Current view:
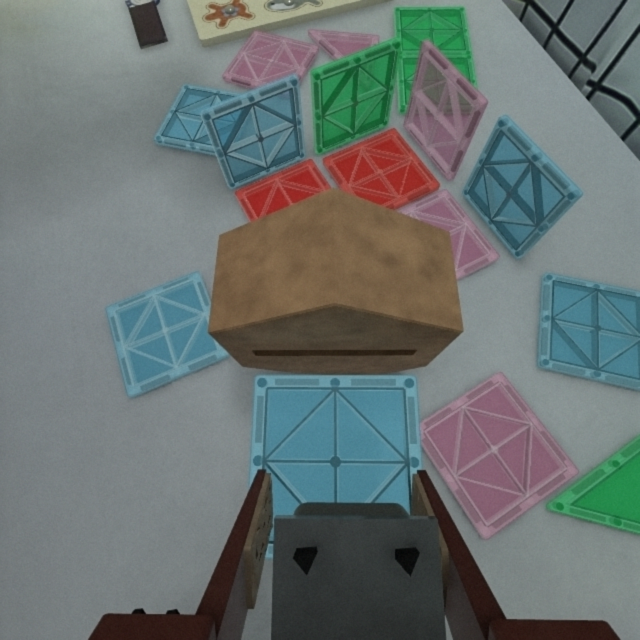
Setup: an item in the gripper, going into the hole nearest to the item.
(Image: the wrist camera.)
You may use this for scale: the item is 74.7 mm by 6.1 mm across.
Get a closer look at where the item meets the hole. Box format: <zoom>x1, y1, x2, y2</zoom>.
<zoom>170, 230, 490, 550</zoom>
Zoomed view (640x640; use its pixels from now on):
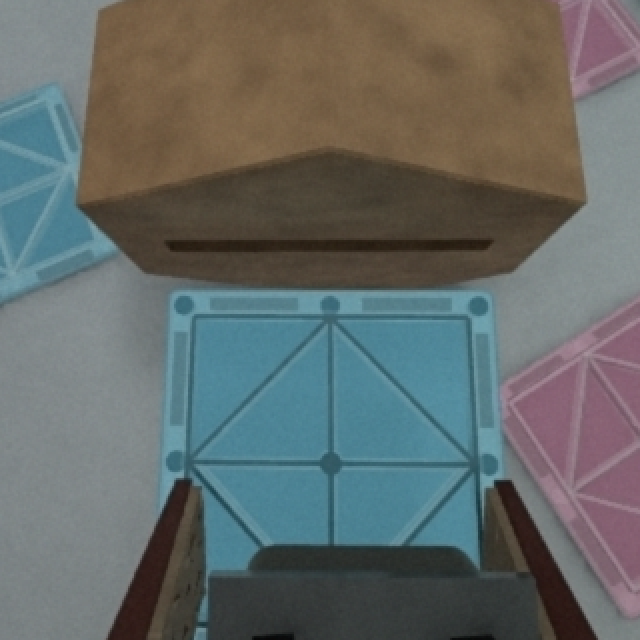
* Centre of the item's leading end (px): (330, 291)
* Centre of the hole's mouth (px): (327, 245)
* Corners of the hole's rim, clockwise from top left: (162, 240), (495, 238), (486, 250), (171, 252)
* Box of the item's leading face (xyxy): [171, 289, 491, 293]
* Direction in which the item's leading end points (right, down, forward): [0.01, -0.96, 0.27]
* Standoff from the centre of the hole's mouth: 12.3 mm
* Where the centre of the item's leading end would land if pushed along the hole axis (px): (329, 240)
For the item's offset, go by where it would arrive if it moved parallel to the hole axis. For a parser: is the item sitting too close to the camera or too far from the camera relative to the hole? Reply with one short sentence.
It is too close to the camera.
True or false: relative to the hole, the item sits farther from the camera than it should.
False
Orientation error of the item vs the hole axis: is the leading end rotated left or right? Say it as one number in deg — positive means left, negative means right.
0
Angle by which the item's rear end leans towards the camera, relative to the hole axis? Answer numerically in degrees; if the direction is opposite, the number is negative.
-5
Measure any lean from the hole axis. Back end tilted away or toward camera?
away
